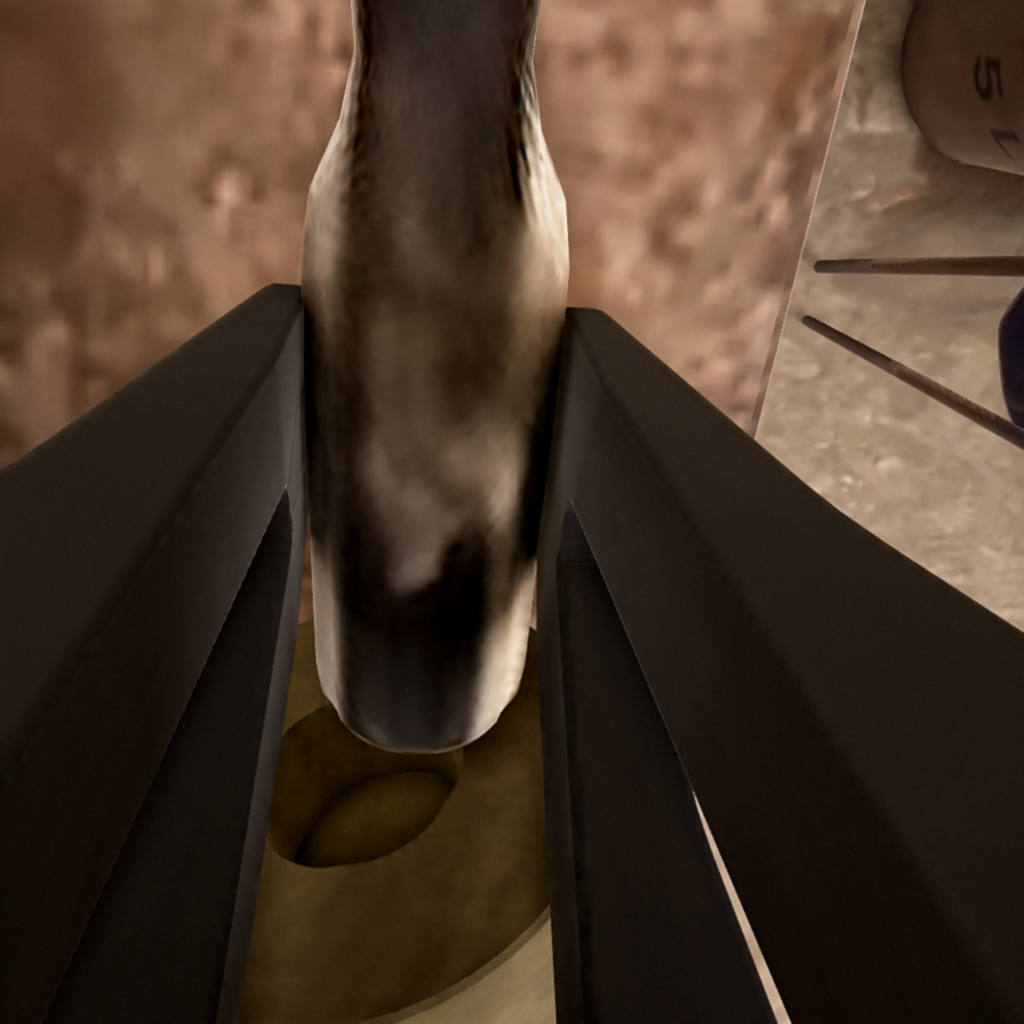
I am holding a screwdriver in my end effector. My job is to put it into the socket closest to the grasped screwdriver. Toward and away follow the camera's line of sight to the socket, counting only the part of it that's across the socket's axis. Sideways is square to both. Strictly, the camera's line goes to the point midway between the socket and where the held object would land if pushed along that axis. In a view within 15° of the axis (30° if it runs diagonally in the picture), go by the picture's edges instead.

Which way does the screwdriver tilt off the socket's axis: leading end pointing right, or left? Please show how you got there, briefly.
Leading end at [420, 701]
50 mm back along its center line: [434, 124]
If it were straight, that would be at [232, 146]
The difference has a component of 195.5 px right
At about 16.28 px/mm, that's 195.5 / 16.28 = 12.0 mm
Its rear end leans asin(12.0 / 50) = 14° that way, so its leading end points left
Answer: left

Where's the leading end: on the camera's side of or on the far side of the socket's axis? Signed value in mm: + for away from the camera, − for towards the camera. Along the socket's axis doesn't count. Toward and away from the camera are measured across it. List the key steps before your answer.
Leading end at [420, 701], socket at [356, 771]
Gap along the axis ≈ 4.7 mm
Pushed straight in, it lands at [431, 735]
Its miss has a component of 4.2 px away from the camera
Scale that way ≈ 8.18 px/mm
Offset = 4.2 / 8.18 = 0.5 mm
Answer: 0.5

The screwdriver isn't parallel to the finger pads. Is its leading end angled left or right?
right
